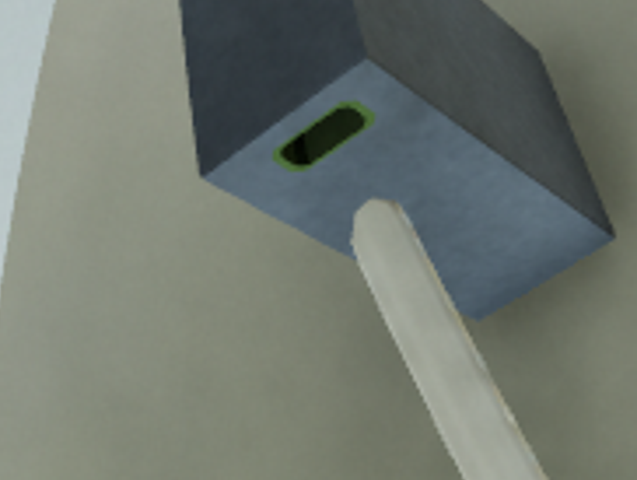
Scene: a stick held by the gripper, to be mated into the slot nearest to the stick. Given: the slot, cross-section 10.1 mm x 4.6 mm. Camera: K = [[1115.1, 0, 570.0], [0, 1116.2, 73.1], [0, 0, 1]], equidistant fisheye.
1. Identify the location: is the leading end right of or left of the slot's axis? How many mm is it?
2.7 mm right
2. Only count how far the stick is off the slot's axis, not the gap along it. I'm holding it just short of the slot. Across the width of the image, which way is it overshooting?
To the right.
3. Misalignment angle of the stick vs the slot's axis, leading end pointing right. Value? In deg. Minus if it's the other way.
-9
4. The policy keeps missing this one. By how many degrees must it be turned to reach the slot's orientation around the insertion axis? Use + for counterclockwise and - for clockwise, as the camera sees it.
-8°
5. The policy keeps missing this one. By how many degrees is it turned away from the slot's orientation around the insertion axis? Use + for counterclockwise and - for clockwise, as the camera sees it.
8°
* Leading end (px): [367, 207]
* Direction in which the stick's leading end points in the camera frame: [-0.46, -0.67, 0.59]
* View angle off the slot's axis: 50°
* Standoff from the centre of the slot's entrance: 10.8 mm
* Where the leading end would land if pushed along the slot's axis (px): [347, 128]
